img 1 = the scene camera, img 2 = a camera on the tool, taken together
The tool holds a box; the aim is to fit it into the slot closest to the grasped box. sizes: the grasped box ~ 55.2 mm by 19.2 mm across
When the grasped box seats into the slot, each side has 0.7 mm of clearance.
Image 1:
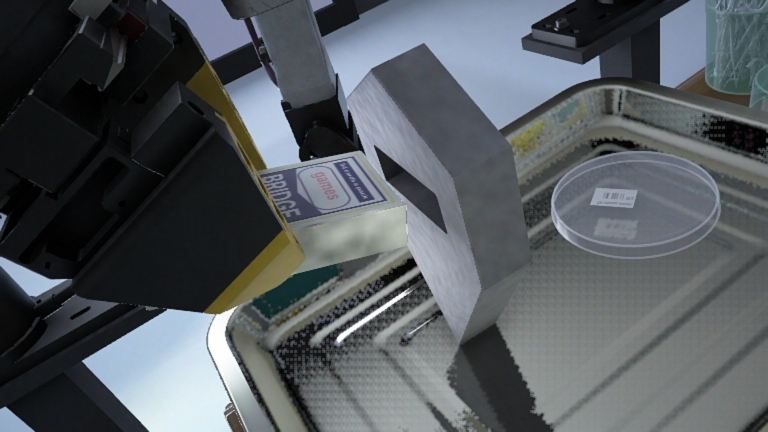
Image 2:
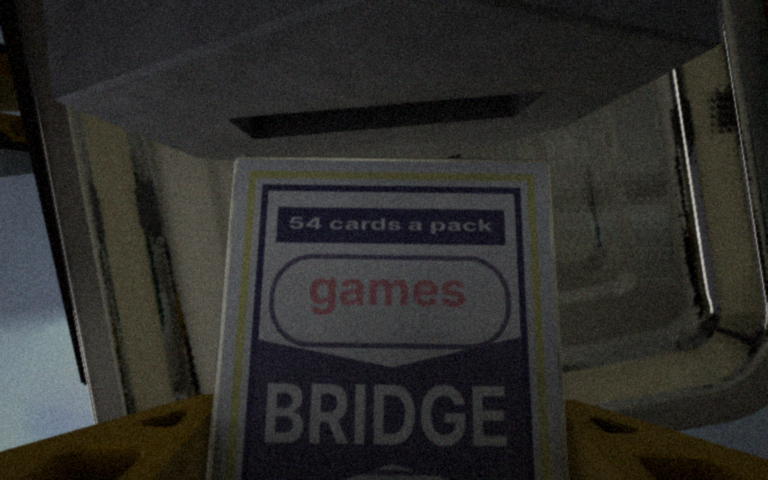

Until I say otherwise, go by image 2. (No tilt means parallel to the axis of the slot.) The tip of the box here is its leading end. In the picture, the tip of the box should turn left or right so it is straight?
left
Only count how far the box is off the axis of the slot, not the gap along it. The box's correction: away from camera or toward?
Away from the camera.
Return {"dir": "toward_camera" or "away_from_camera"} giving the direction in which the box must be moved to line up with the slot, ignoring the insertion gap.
{"dir": "away_from_camera"}
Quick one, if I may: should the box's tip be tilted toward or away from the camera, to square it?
Toward
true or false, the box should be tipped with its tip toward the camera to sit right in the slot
true
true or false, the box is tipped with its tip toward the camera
false
